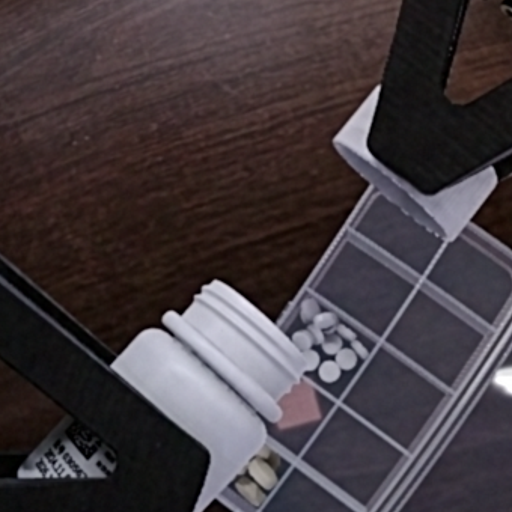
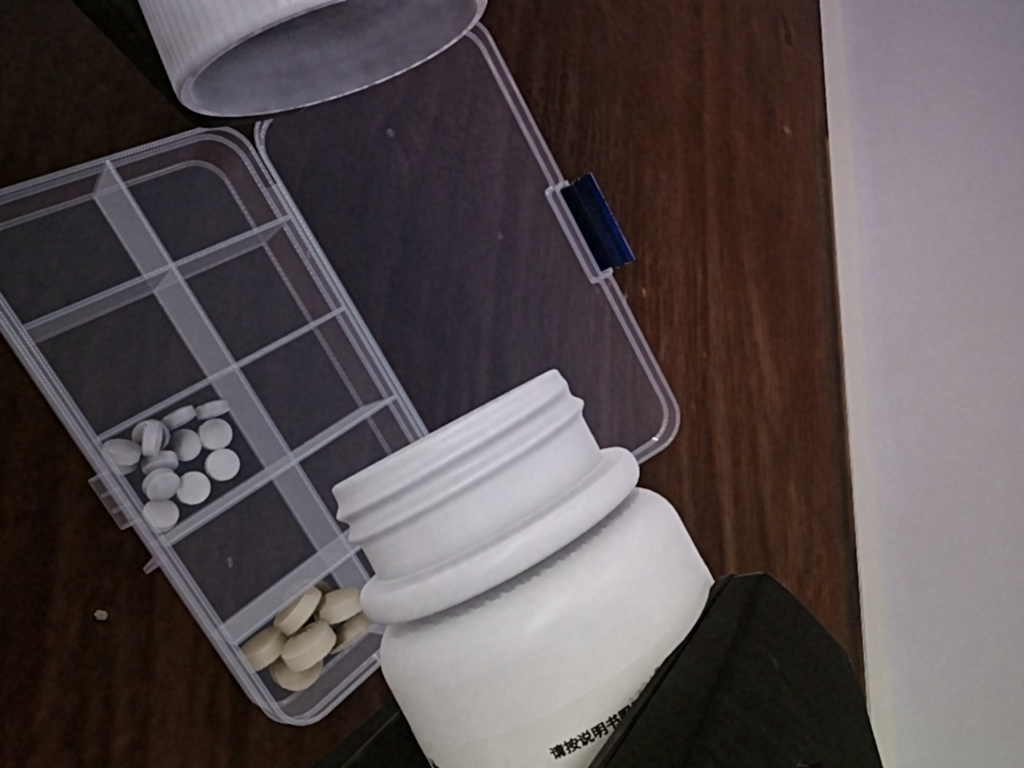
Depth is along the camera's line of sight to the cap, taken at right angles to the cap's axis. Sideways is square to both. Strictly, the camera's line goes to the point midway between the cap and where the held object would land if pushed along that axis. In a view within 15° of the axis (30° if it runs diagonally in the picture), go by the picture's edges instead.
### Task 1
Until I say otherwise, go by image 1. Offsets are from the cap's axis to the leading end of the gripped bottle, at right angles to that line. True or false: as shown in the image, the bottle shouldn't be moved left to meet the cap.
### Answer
True

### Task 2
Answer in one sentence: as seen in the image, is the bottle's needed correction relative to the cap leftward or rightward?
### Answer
Its needed correction is rightward.

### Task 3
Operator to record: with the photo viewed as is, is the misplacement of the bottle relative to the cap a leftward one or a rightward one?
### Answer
Leftward

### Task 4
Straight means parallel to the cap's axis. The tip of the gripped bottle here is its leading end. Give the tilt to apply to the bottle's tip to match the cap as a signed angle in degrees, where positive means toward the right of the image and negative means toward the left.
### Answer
-1.7°

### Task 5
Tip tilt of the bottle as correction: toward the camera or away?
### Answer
As correction, the tip should be tilted 13.4° toward the camera.

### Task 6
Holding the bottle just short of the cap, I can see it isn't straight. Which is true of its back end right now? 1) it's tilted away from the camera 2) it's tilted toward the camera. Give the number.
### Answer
2
